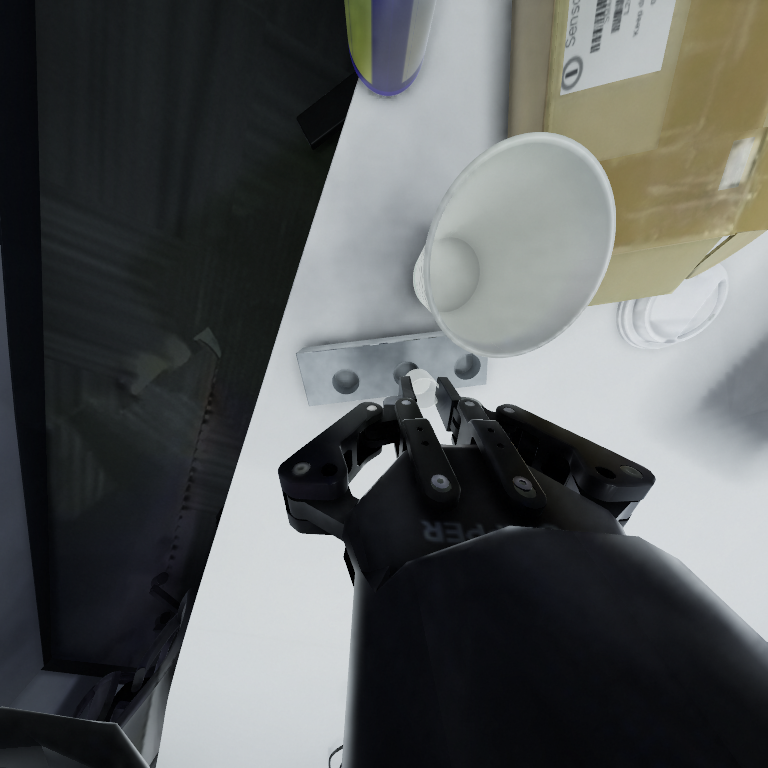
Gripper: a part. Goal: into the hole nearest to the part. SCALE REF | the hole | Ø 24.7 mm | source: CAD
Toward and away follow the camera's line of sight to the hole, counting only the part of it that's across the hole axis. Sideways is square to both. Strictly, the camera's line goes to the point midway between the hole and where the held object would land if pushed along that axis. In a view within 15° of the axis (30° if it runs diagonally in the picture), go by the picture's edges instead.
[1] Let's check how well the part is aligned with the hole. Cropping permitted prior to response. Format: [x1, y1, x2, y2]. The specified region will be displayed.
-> [360, 330, 460, 430]
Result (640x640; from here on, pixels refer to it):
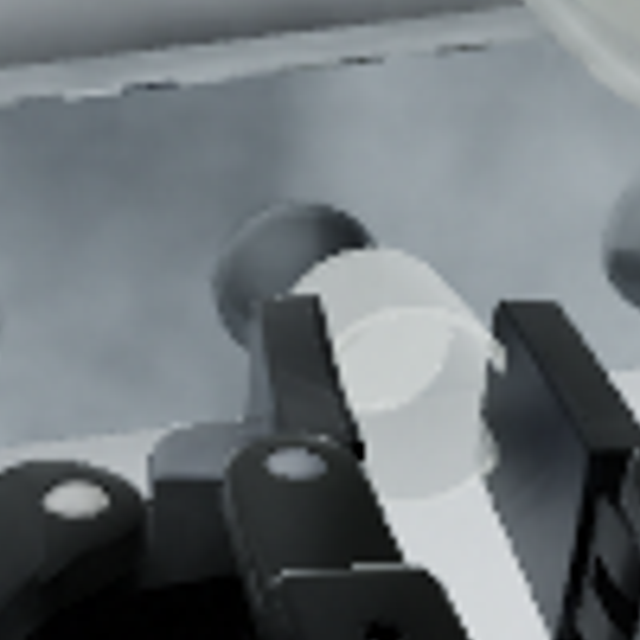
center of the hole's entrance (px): (299, 285)
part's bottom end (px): (368, 332)
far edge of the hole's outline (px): (334, 356)
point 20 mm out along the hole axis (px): (321, 334)
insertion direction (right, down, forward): [-0.06, -0.36, 0.93]
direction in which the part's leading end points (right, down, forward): [-0.02, -0.30, 0.95]
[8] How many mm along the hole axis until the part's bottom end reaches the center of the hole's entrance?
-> Can't tell exactly from this far: probably 15 to 38 mm. A closer look would settle it.
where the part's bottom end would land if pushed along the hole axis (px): (333, 267)
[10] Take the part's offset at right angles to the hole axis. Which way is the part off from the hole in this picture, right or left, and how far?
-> Right, 5.5 mm
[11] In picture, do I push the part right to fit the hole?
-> No
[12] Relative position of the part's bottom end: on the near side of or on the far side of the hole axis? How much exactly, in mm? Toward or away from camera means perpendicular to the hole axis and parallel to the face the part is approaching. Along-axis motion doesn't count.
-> 0.2 mm to the near side
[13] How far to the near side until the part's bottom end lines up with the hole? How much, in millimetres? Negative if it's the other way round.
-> -0.2
